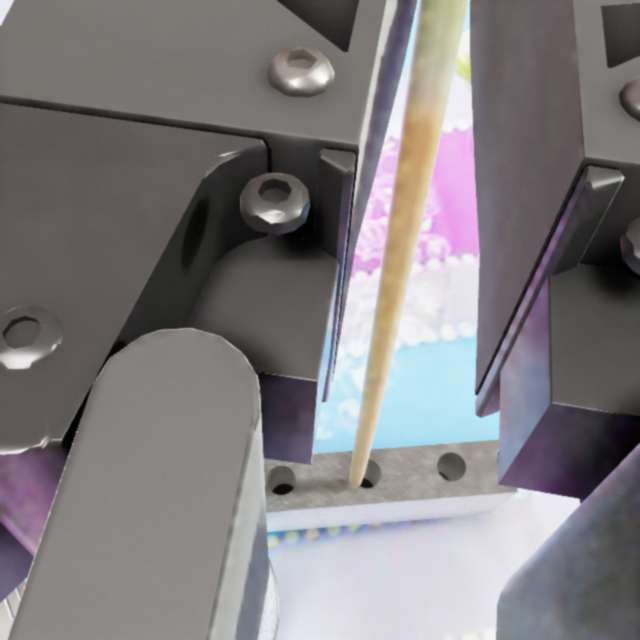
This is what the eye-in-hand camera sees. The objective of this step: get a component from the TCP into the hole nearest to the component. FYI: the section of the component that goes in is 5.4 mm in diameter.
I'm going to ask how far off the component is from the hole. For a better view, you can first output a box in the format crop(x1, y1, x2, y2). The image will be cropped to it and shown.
crop(300, 430, 410, 540)
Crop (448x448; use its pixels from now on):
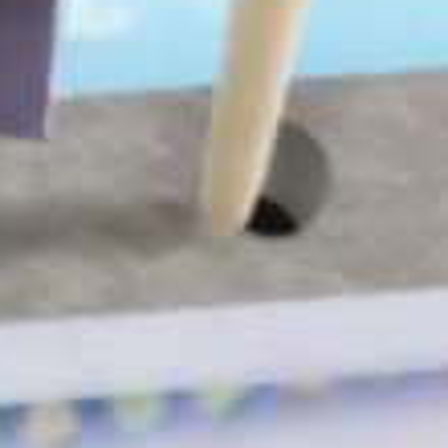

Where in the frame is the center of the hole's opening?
[272, 177]

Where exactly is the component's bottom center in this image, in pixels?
[224, 215]

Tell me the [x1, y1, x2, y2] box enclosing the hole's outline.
[212, 118, 331, 237]

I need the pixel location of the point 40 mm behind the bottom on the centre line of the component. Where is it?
[254, 46]

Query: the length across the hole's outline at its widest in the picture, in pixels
121 px

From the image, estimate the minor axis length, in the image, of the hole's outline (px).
117 px

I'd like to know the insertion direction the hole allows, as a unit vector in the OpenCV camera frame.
[-0.01, 0.40, 0.92]

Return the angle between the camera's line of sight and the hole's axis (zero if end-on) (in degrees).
13 deg

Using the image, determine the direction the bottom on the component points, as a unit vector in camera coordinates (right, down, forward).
[-0.02, 0.51, 0.86]

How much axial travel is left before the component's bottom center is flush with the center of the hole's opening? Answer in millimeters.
Can't tell exactly from nearly end-on: roughly 0 to 8 mm. A look from the side would settle it.

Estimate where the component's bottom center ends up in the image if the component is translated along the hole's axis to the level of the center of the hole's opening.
[223, 219]

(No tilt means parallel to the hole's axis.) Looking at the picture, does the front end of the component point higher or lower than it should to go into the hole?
lower

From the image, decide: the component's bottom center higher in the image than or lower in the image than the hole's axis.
lower

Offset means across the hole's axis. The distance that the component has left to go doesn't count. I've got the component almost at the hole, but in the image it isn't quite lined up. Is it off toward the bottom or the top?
bottom

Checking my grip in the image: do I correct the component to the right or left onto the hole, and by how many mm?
Right, 4.4 mm

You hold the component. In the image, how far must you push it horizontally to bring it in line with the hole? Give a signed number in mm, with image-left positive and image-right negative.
-4.4 mm
